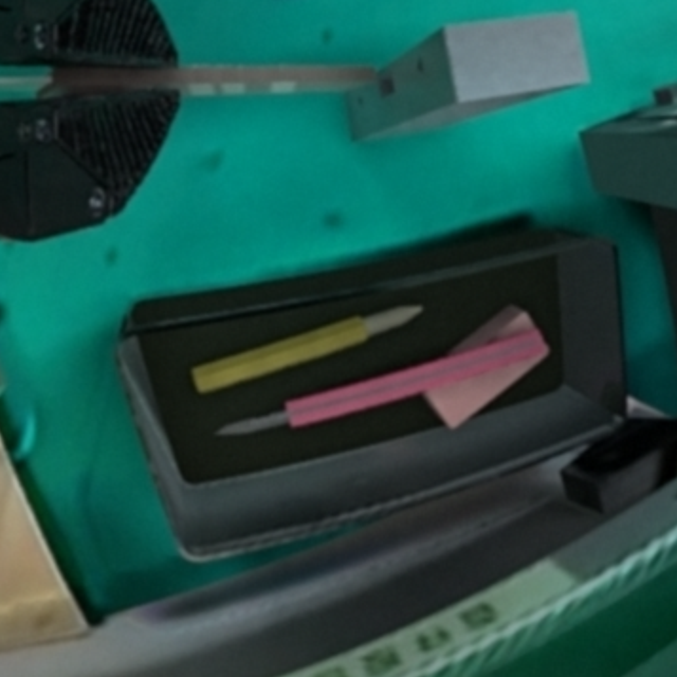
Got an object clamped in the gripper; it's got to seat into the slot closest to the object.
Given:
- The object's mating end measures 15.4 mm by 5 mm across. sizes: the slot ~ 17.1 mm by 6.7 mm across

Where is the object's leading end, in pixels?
[363, 78]
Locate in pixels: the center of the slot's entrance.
[386, 86]
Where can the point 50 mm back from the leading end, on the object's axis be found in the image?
[239, 80]
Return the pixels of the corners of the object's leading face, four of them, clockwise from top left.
[348, 76], [377, 65], [379, 80], [350, 90]
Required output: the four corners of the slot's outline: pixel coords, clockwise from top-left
[377, 80], [391, 71], [395, 92], [381, 99]
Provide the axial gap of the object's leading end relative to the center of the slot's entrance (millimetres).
5.3 mm
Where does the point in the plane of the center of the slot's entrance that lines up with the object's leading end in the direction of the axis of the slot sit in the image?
[378, 76]
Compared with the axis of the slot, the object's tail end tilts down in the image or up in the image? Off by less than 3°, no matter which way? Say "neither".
up
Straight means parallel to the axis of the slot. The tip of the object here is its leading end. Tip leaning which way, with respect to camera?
Away from the camera.
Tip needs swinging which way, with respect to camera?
Toward the camera.
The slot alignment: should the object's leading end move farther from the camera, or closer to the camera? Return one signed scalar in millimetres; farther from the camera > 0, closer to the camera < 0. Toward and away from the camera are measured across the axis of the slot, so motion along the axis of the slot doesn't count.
-7.3
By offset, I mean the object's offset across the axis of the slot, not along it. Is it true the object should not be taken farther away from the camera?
Yes
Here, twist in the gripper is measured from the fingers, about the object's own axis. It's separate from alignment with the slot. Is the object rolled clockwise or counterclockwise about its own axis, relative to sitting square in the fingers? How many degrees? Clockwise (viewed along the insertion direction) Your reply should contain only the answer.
counterclockwise, 13°
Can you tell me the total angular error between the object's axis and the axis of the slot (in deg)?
28°
